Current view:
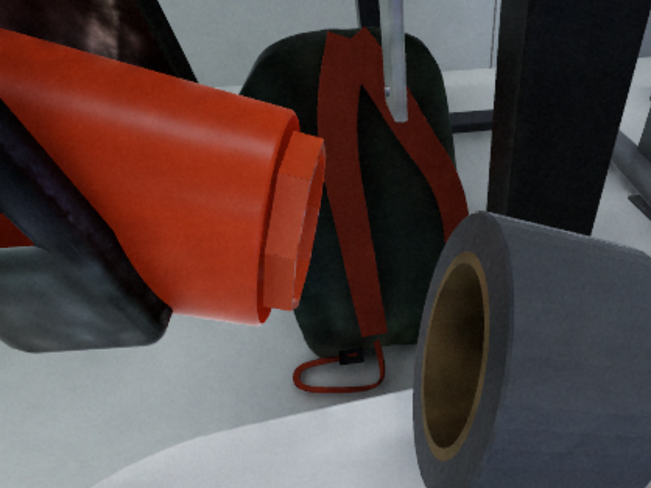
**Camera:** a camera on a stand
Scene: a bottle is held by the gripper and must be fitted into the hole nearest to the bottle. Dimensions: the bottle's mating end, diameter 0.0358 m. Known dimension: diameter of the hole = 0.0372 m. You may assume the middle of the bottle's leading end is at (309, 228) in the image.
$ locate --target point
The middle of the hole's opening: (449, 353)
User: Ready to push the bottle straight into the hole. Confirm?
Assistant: Not yet. Swing the bottle's rear end 2° toward the bottom of the picture and 5° to the near side, pivoting on its leading end. Move the bottle 18.7 mm toward the bottom of the picture and 5.2 mm to the far side. Then guide it straight in.
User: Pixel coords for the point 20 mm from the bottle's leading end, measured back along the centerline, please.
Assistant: (176, 198)
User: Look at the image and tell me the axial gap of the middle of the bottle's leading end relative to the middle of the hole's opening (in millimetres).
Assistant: 29.5
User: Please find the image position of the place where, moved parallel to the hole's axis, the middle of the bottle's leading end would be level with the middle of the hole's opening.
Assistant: (472, 260)
